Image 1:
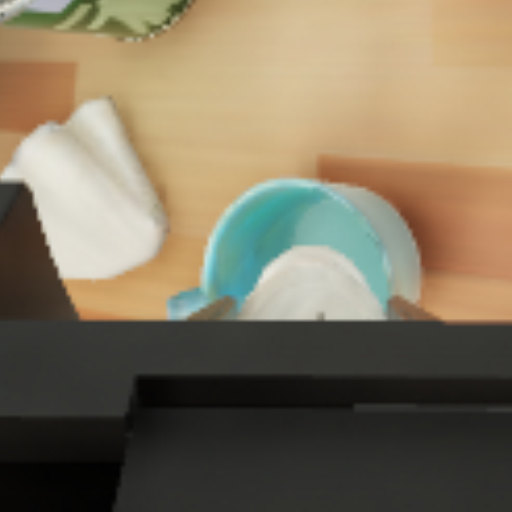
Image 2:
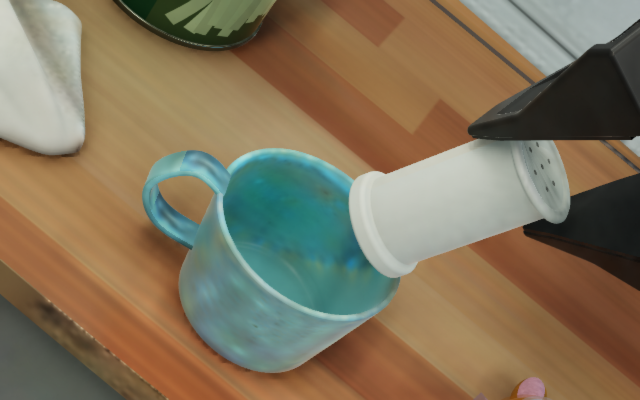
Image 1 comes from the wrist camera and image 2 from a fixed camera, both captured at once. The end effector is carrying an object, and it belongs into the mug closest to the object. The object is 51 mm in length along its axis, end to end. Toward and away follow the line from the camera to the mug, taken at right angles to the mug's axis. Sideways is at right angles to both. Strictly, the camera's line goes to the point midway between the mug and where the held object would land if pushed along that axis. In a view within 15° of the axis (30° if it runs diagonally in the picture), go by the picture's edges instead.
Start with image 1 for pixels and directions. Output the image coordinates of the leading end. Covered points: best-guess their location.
(312, 311)
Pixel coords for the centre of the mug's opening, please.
(292, 294)
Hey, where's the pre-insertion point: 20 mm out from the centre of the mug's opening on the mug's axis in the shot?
(255, 313)
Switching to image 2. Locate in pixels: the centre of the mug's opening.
(312, 230)
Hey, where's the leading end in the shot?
(377, 227)
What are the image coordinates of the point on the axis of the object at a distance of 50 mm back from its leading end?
(541, 167)
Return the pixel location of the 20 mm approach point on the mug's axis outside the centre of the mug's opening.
(348, 187)
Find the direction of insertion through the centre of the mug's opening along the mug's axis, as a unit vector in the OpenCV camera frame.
[-0.49, 0.59, 0.65]
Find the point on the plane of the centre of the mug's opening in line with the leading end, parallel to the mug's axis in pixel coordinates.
(350, 257)
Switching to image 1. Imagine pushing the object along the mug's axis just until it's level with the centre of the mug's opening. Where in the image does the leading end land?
(336, 296)
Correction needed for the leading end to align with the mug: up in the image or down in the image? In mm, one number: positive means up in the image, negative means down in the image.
+5.6
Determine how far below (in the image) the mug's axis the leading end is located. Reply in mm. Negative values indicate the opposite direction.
+5.6
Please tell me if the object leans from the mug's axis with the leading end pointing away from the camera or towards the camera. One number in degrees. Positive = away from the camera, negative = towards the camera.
+26
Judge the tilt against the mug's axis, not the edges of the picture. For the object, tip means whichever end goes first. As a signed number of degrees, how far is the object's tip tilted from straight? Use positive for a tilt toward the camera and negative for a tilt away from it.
-26°
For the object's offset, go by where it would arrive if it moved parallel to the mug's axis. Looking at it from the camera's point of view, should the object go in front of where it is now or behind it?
behind
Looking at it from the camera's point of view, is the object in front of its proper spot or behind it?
front
